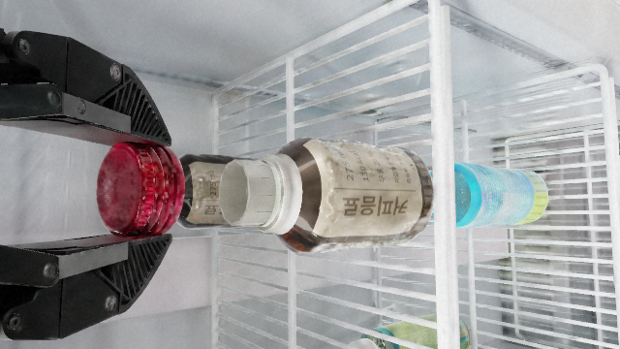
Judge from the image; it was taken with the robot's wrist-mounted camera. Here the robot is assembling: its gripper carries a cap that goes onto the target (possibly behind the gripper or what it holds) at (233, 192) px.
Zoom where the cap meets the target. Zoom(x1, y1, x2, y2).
zoom(60, 50, 310, 300)
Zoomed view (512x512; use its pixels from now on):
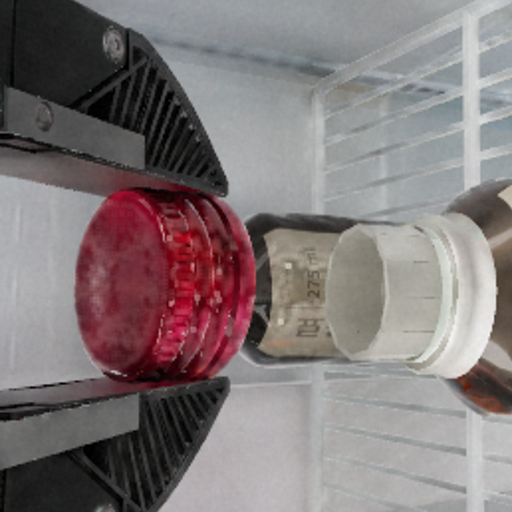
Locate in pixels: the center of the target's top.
(354, 292)
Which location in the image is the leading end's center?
(204, 286)
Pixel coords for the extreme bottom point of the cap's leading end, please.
(201, 379)
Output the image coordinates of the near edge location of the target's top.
(389, 292)
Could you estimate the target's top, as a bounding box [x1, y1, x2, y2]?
[324, 224, 389, 360]
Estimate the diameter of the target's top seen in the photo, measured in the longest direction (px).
136 px
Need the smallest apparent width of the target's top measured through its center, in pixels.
64 px
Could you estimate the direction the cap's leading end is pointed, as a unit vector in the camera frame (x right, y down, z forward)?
[0.61, 0.05, 0.79]
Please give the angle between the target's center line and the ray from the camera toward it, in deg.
62 deg
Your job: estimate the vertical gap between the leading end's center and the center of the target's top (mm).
40 mm
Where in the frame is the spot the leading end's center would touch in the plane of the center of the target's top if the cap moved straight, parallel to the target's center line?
(374, 290)
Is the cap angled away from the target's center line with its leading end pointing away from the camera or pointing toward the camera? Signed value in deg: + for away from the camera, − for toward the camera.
14
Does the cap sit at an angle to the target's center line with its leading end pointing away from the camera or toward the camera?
Away
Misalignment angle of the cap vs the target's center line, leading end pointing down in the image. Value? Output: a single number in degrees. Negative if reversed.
0
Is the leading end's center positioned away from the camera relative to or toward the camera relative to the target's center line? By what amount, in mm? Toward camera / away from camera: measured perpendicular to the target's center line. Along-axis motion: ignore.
Toward, 10 mm
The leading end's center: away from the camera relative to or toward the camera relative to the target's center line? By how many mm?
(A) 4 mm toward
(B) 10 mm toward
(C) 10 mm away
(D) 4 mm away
B
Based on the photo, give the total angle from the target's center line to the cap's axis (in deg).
14 deg
